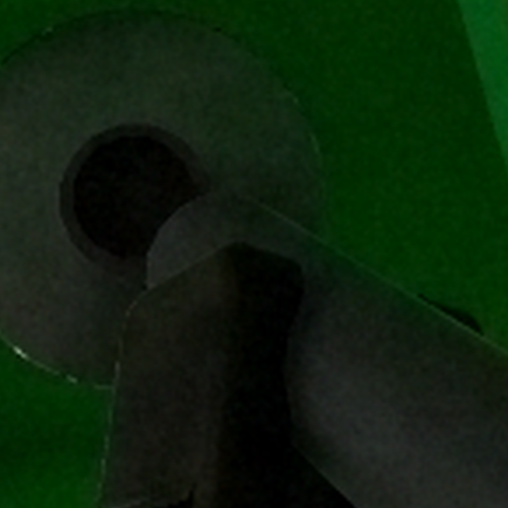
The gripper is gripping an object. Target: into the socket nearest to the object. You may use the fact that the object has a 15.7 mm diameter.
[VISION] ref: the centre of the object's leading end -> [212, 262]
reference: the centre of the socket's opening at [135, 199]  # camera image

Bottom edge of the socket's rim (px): [135, 276]
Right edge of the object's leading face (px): [281, 255]
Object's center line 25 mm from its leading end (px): [318, 343]
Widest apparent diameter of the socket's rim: 154 px
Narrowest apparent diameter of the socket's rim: 150 px
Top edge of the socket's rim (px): [135, 122]
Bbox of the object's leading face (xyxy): [141, 190, 281, 332]
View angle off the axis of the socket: 1°
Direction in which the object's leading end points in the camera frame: [-0.37, -0.22, 0.90]
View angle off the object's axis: 28°
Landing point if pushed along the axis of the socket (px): [208, 258]
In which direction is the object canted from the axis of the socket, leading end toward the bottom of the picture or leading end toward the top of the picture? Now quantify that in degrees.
Up, 13°
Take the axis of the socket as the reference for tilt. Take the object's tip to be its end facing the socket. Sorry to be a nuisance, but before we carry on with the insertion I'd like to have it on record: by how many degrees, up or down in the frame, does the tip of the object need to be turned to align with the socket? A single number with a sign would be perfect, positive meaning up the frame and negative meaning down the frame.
-13°
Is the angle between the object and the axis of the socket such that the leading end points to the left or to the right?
Left
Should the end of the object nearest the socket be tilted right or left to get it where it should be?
right
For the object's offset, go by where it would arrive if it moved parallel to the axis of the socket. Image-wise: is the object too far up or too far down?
Too far down
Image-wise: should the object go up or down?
Up
